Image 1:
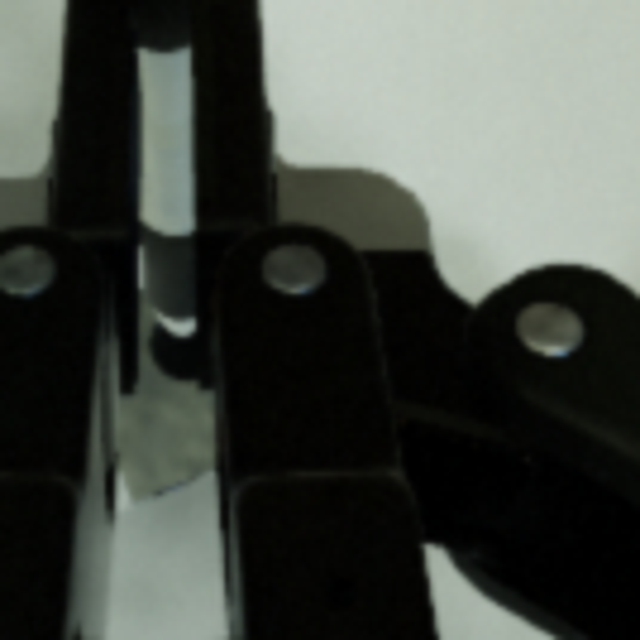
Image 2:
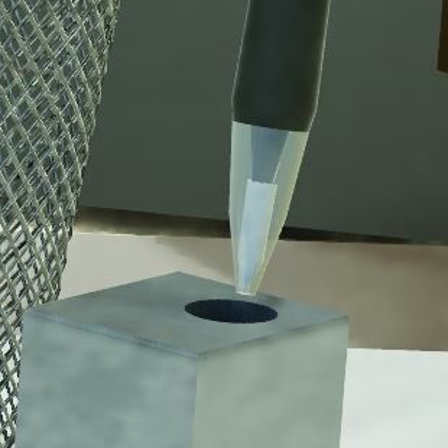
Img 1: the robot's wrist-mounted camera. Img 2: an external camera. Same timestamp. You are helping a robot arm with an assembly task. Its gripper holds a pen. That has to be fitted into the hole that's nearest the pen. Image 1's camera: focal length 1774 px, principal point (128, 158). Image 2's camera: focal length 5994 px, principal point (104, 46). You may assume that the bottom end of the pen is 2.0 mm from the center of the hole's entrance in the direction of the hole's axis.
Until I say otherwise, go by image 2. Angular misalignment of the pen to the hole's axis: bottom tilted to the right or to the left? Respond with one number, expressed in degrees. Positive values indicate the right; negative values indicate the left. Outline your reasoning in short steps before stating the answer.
Bottom at (245, 293)
30 mm back along its center line: (280, 58)
If it were straight, that would be at (262, 61)
The difference has a component of 18.1 px to the right
At about 7.97 px/mm, that's 18.1 / 7.97 = 2.3 mm
Its back end leans asin(2.3 / 30) = 4° that way, so its bottom points to the left
Final answer: -4

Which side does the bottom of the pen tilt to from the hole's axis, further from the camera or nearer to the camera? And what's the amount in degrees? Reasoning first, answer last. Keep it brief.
If it were straight, the pen would be seen about 76° from end-on
It's seen about 85° from end-on
Its back end leans 85 - 76 = 9° further from the camera, so its bottom points nearer to the camera
Final answer: nearer, 9°
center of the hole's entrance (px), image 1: (186, 344)
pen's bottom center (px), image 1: (183, 328)
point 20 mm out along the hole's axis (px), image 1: (197, 329)
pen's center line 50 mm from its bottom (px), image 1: (177, 226)
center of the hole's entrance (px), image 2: (231, 311)
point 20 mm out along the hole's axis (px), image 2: (242, 156)
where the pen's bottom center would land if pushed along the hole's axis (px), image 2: (244, 308)
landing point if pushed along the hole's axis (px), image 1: (182, 329)
